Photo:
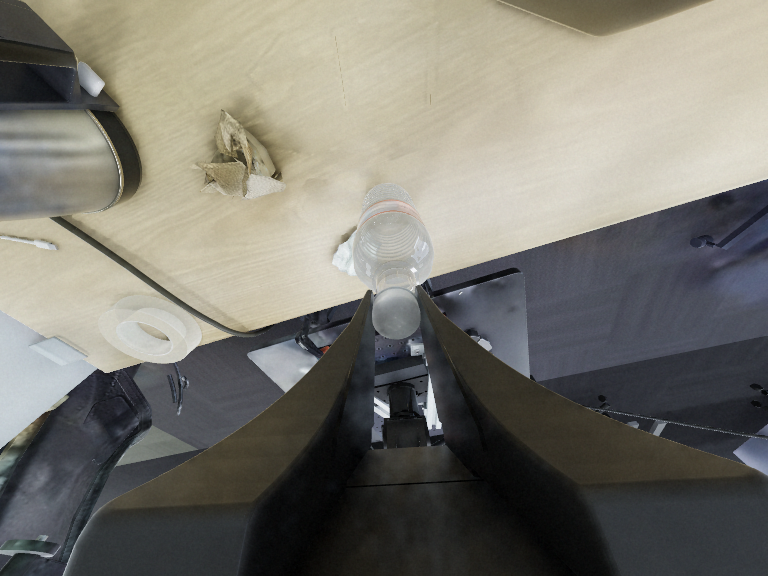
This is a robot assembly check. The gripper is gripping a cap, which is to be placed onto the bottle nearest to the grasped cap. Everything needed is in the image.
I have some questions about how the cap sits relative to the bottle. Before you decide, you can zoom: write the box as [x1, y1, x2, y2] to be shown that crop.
[340, 240, 440, 340]
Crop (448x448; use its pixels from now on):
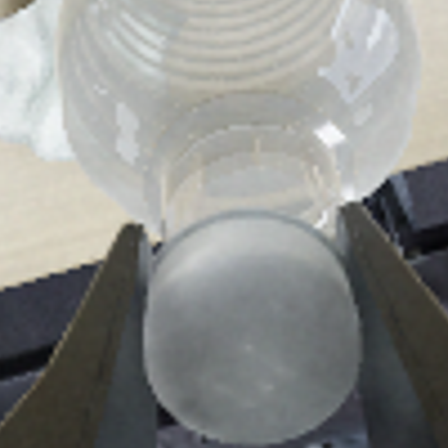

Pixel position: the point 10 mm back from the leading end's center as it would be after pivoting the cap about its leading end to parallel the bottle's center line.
(254, 362)

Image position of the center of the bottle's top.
(255, 233)

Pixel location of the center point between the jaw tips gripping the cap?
(233, 228)

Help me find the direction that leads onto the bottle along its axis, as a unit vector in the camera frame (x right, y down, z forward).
[-0.02, -0.56, 0.83]

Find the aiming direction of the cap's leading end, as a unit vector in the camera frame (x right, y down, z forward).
[0.01, -0.34, 0.94]

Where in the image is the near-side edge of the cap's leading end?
(237, 206)

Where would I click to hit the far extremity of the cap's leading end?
(259, 406)

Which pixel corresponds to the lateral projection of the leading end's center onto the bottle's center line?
(260, 274)

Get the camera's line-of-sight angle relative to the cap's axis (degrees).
25.2 deg

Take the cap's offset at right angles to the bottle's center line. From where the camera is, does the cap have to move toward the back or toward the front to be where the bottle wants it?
front

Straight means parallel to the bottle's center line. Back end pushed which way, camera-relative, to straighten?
Away from the camera.

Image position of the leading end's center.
(249, 310)

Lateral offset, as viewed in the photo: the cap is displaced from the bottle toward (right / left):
Left

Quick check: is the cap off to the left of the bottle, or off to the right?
It's off to the left.
